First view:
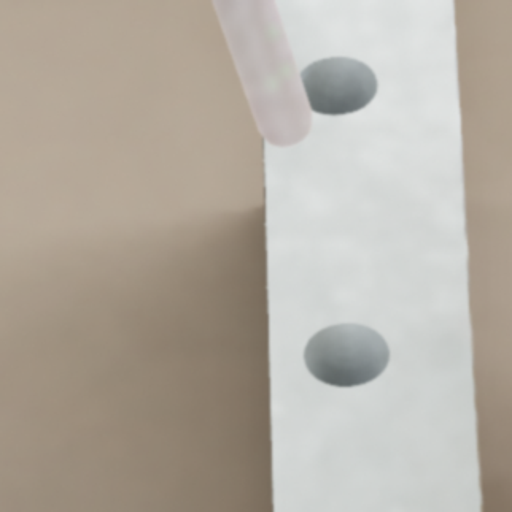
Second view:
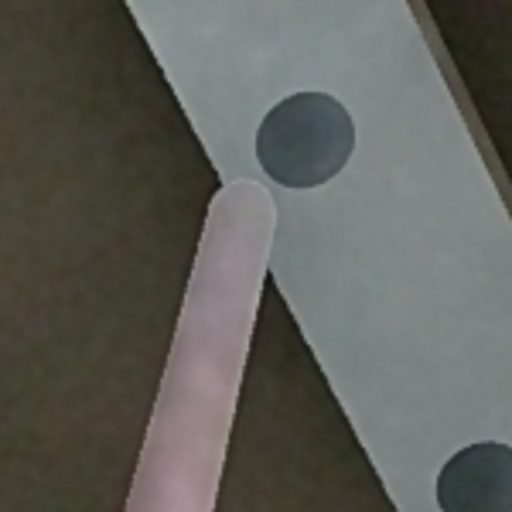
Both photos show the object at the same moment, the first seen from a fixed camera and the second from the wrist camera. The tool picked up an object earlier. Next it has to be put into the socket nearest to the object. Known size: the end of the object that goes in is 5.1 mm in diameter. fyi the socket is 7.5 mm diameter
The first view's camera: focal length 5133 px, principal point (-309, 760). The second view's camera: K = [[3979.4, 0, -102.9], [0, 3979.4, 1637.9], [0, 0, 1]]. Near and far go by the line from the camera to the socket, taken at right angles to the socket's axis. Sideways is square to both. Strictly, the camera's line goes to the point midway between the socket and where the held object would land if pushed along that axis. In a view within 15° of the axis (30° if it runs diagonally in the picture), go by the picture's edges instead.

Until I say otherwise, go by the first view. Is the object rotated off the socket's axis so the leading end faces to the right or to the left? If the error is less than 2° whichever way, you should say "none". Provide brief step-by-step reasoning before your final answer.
Leading end at (290, 137)
10 mm back along its center line: (260, 50)
If it were straight, that would be at (288, 54)
The difference has a component of 27.1 px to the left
At about 11.89 px/mm, that's 27.1 / 11.89 = 2.3 mm
Its rear end leans asin(2.3 / 10) = 13° that way, so its leading end points to the right
So: Right
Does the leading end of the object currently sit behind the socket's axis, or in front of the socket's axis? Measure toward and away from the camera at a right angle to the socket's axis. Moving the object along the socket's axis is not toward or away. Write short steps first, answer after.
The first view: leading end at (290, 137), socket at (346, 354)
The second view: leading end at (246, 202), socket at (305, 140)
Let g be the gap along the axis, d the offset away from the first view's camera, and s the offset to the right in the first view
s ≈ -4.3 mm
In the first view it looks 18.9 mm out along the axis: 0.67 g + 0.75 d + 0.01 s = 18.9
In the second view it looks 2.3 mm out along the axis: 0.44 g - 0.89 d - 0.12 s = 2.3
Solving: g = 19.6 mm, d = 7.7 mm
So: Behind
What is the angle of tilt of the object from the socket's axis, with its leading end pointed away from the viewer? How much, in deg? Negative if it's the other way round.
-6
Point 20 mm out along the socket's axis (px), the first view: (342, 198)
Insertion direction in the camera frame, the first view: [0.12, 0.61, 0.79]
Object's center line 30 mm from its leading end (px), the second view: (193, 413)
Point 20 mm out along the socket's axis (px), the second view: (346, 261)
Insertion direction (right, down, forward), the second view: [-0.07, -0.70, 0.71]
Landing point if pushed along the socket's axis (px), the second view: (210, 83)
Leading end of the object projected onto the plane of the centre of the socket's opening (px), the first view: (296, 292)
